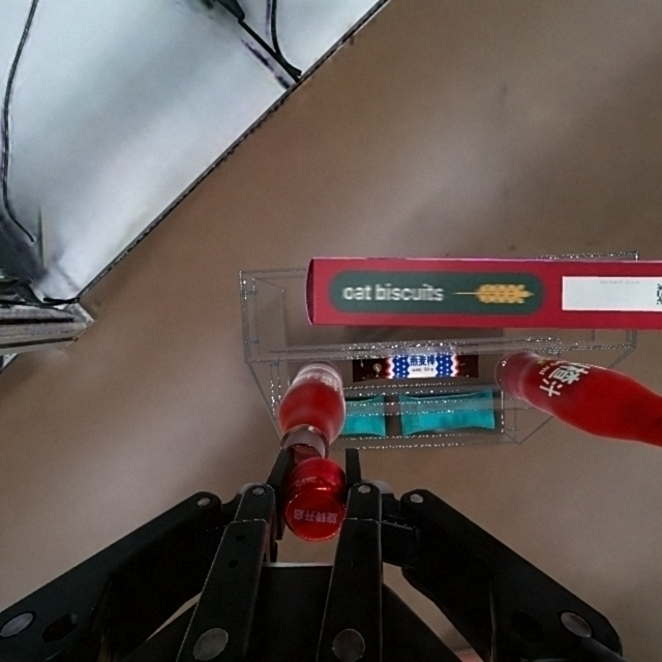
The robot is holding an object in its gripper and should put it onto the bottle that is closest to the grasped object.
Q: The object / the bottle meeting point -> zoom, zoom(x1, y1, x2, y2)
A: zoom(260, 410, 410, 560)
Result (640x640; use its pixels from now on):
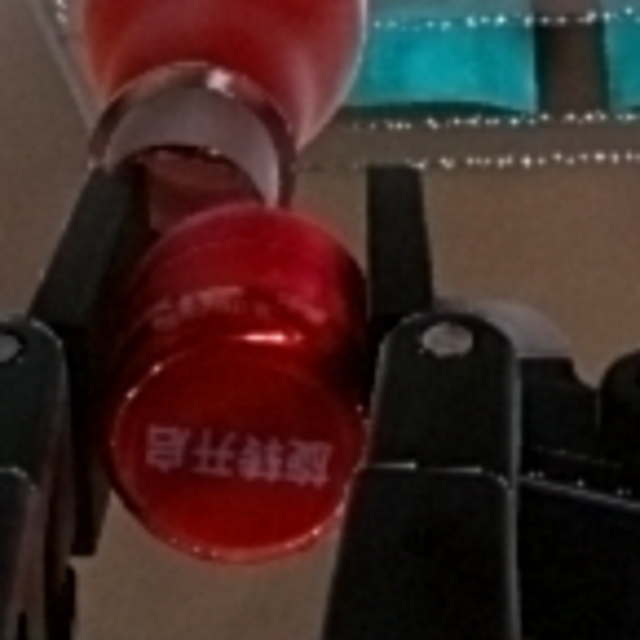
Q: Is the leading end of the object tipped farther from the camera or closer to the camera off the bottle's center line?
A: closer
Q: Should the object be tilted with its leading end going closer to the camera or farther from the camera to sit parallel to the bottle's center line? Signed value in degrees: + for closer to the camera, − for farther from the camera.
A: -6
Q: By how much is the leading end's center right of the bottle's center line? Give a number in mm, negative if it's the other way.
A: 10.0
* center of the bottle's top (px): x=176, y=235
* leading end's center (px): x=249, y=317
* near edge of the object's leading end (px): x=269, y=203
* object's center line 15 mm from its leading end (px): x=241, y=421
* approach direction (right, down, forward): [0.02, -0.07, 1.00]
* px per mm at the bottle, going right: 8.1
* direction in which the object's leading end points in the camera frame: [0.01, -0.17, 0.99]
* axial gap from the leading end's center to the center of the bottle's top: 14.6 mm
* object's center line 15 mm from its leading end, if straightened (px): x=240, y=407
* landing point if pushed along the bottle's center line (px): x=257, y=246
